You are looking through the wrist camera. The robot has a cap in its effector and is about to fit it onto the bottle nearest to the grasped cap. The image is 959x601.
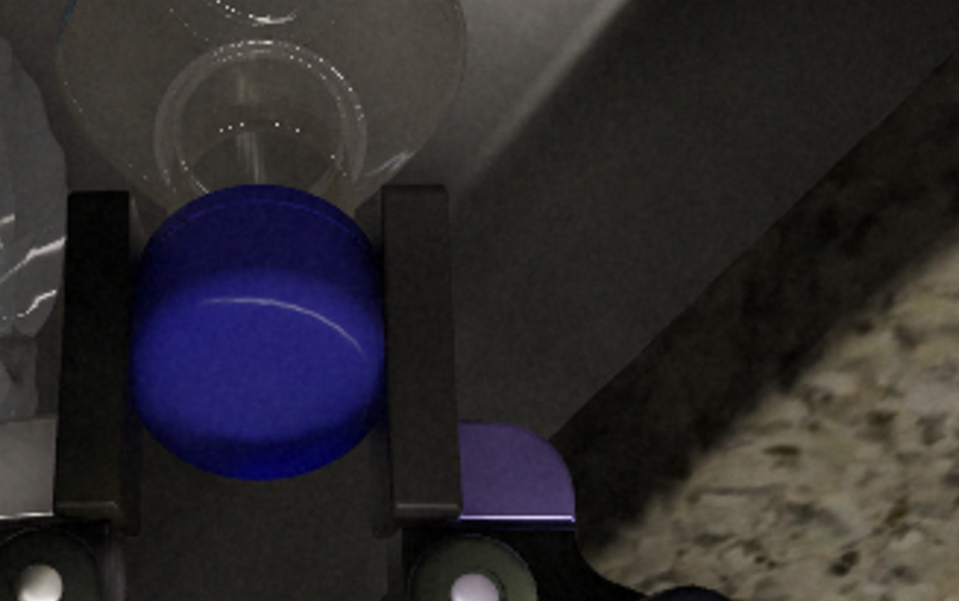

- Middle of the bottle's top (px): (260, 207)
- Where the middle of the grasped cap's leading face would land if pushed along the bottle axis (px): (257, 221)
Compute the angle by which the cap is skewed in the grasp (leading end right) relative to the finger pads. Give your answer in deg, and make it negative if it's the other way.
-0.1
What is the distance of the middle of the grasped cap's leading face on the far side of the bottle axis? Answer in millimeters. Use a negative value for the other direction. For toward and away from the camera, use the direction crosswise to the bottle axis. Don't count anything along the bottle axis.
2
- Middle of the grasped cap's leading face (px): (258, 292)
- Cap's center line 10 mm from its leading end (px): (258, 341)
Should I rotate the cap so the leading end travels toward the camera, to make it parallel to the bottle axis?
No
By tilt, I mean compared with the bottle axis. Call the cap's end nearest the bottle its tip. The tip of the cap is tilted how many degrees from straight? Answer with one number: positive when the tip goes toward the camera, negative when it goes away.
+2.6°
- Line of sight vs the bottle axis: 27.1°
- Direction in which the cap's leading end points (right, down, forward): [0.03, -0.60, 0.80]
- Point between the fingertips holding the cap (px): (258, 216)
